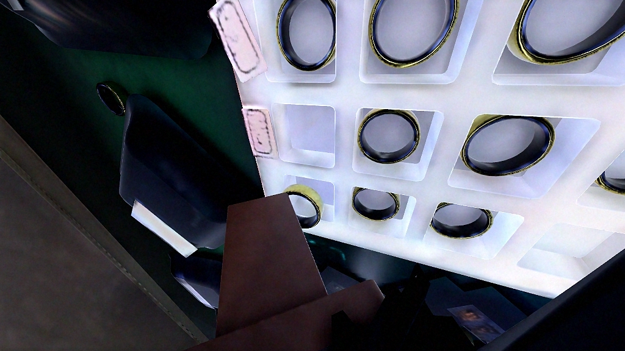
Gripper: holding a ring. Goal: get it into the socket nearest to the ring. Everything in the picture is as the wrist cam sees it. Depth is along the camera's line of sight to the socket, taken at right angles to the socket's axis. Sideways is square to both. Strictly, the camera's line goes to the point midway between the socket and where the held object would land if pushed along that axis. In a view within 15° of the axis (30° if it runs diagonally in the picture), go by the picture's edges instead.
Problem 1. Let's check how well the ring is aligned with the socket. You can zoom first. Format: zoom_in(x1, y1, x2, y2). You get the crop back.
zoom_in(240, 150, 340, 250)
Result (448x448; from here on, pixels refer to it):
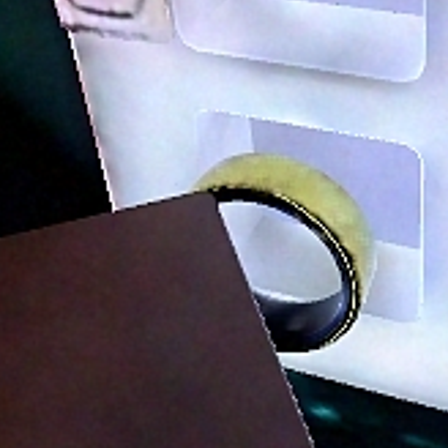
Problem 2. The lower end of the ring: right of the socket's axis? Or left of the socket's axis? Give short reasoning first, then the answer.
Leading end at [280, 236], socket at [309, 220]
Gap along the axis ≈ 4.3 mm
Pushed straight in, it lands at [294, 212]
Its miss has a component of 16.4 px left
Scale that way ≈ 8.38 px/mm
Offset = 16.4 / 8.38 = 2.0 mm
So: left
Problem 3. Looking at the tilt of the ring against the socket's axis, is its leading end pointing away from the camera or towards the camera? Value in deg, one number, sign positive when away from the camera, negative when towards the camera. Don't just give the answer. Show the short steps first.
If it were straight, the ring would be seen about 49° from end-on
It's seen about 43° from end-on
Its back end leans 49 - 43 = 6° towards the camera, so its leading end points away from the camera
So: 6
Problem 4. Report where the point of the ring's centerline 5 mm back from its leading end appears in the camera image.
[265, 263]
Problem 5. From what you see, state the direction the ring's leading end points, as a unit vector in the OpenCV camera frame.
[0.30, -0.49, 0.82]
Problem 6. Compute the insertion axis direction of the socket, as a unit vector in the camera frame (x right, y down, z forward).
[0.35, -0.55, 0.76]
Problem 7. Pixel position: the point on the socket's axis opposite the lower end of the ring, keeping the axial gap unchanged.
[296, 243]
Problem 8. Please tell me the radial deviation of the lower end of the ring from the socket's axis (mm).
2.0
